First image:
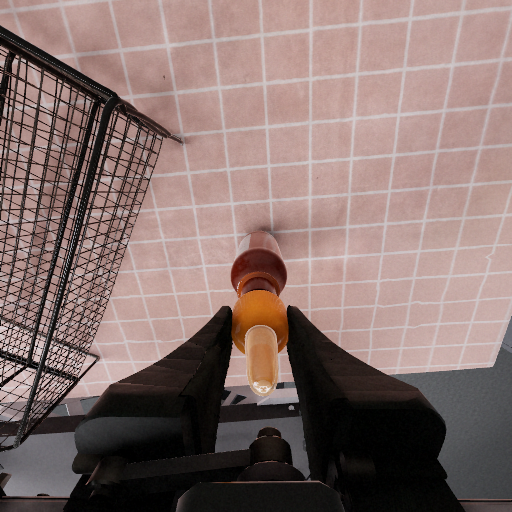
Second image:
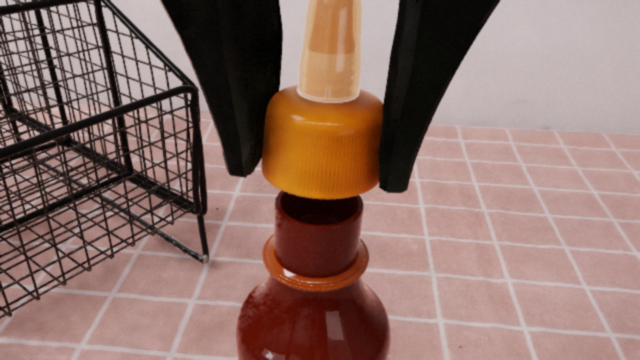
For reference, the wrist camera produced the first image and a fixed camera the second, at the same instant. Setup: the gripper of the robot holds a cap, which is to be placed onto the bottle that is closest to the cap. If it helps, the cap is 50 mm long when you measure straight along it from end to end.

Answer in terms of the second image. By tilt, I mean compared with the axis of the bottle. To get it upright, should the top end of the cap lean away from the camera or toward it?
toward
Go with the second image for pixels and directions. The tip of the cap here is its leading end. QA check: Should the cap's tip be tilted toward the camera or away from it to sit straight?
The tip should be tilted 4° away from the camera.
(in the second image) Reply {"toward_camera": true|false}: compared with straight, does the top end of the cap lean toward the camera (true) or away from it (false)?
{"toward_camera": false}
